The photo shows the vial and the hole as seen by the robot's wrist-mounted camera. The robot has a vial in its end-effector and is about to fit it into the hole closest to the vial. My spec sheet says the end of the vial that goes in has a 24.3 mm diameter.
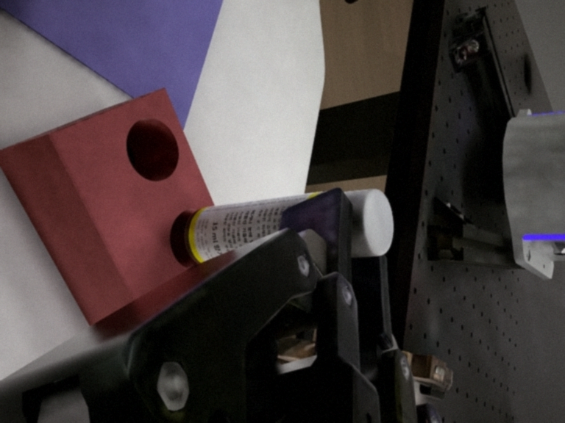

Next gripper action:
Shift the vial 5 mm away from the camera. Then slide it straight in.
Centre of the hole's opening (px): x=193, y=238
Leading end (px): x=204, y=236
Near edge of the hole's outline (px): x=169, y=240
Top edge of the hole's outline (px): x=192, y=208
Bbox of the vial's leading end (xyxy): [182, 208, 225, 266]
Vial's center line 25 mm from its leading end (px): x=251, y=233
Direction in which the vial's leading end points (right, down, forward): [-0.79, 0.08, 0.60]
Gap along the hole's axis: 12 mm
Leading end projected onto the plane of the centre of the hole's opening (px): x=185, y=238
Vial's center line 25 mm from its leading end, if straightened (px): x=251, y=233
